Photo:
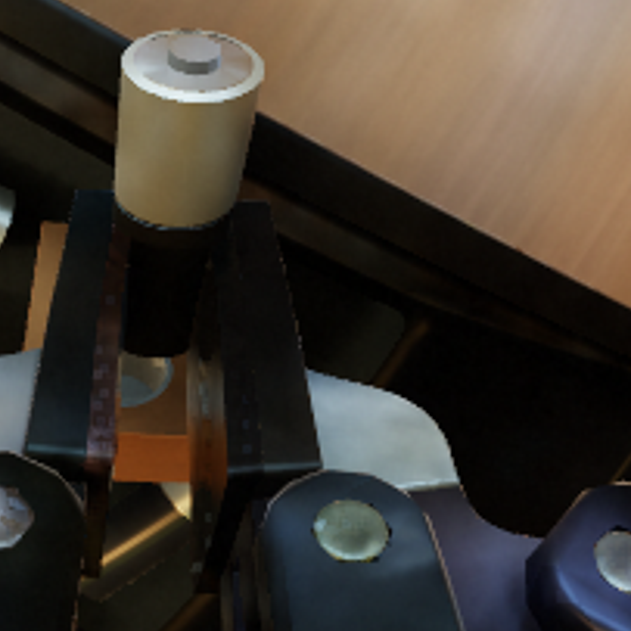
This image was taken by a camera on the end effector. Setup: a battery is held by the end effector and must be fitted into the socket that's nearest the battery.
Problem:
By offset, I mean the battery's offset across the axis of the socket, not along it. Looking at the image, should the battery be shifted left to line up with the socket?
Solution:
Yes
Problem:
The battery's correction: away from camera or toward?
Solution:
Away from the camera.
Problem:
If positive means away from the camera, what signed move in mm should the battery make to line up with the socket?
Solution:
+1.9 mm
